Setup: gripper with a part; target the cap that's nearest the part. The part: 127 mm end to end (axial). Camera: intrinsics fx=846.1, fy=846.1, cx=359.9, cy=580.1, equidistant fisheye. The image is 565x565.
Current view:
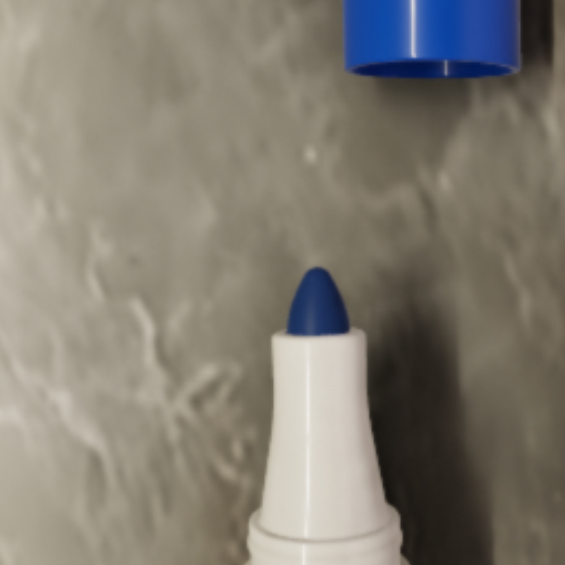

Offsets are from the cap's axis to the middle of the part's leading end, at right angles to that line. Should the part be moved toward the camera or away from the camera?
away from the camera
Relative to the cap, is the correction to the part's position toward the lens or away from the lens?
Away from the lens
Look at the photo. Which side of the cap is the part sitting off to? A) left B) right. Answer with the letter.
A
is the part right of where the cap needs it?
no
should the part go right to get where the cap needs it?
yes
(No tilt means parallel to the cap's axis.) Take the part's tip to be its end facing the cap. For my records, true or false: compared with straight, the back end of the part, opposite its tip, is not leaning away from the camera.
True
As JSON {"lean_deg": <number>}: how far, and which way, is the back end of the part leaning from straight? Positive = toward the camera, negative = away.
{"lean_deg": 4}
